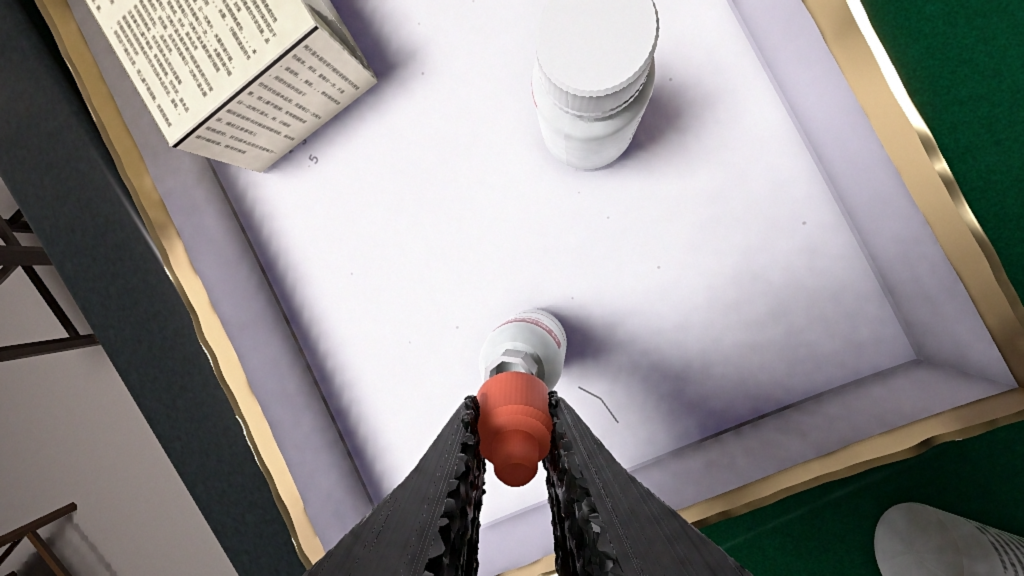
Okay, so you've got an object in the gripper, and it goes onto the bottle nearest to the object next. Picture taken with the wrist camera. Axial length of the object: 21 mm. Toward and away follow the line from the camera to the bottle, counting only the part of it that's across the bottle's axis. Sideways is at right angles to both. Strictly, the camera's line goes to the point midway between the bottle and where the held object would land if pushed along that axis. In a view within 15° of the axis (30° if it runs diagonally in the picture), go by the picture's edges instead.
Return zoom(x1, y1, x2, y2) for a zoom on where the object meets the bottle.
zoom(430, 330, 600, 500)
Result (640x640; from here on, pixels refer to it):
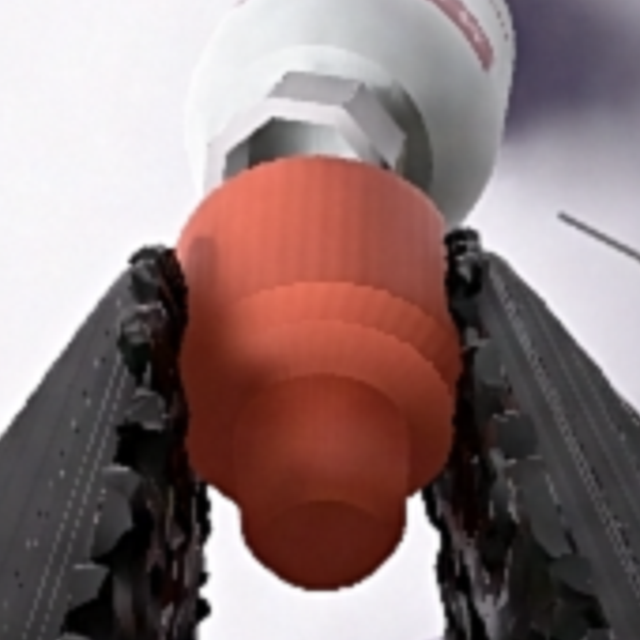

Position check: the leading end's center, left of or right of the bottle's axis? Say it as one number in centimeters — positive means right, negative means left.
0.36

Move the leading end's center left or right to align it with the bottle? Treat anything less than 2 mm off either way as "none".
Left

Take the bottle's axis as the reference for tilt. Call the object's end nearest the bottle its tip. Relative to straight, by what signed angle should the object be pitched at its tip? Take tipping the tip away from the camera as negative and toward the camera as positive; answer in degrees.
-14°

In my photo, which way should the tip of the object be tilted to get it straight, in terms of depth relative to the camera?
Away from the camera

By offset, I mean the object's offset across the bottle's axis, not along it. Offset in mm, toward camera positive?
-0.9 mm

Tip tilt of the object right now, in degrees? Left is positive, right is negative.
+17°

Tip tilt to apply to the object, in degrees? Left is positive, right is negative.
-17°
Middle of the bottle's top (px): x=295, y=195
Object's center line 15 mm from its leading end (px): x=321, y=454
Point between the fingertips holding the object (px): x=313, y=319
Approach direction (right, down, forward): [0.16, -0.06, 0.99]
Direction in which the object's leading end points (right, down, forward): [-0.02, -0.40, 0.92]
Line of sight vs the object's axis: 40 degrees
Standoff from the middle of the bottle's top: 0.88 cm
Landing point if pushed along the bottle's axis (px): x=334, y=231
